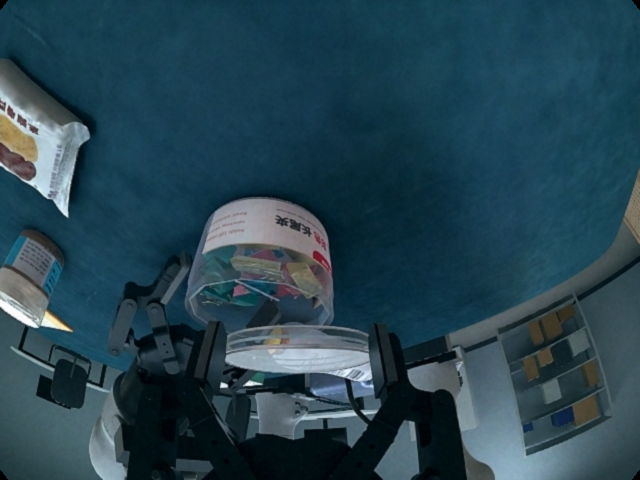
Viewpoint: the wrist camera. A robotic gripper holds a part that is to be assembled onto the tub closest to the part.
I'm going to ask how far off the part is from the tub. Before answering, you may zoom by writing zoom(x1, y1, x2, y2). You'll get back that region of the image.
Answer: zoom(170, 110, 540, 480)
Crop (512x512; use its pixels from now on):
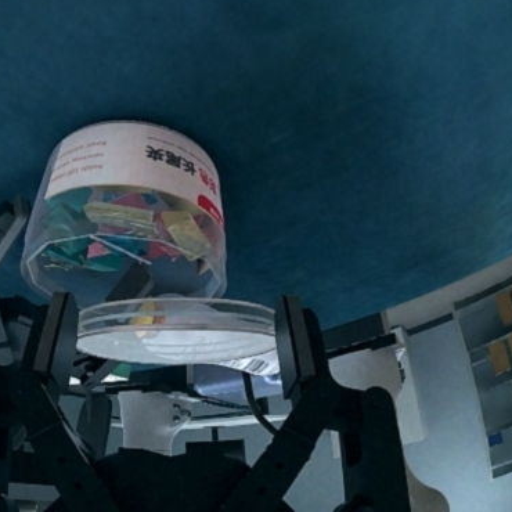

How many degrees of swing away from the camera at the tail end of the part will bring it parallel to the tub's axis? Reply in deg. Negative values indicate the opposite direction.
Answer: -5

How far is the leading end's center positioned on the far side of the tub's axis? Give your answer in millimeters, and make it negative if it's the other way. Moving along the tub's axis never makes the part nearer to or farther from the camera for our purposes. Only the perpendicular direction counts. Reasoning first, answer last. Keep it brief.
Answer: Leading end at x=177, y=327, tub at x=122, y=284
Gap along the axis ≈ 15.0 mm
Pushed straight on, it lands at x=177, y=299
Its miss has a component of 11.9 px away from the camera
Scale that way ≈ 0.8 px/mm
Offset = 11.9 / 0.8 = 14.9 mm
Final answer: 14.9

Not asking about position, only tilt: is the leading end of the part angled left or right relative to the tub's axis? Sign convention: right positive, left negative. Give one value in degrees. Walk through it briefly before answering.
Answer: Leading end at x=177, y=327
10 mm back along its center line: x=177, y=347
If it were straight, that would be at x=177, y=346
The difference has a component of 0.3 px right
At about 2.1 px/mm, that's 0.3 / 2.1 = 0.1 mm
Its tail end leans asin(0.1 / 10) = 1° that way, so its leading end points left
Final answer: -1
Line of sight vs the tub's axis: 66 deg
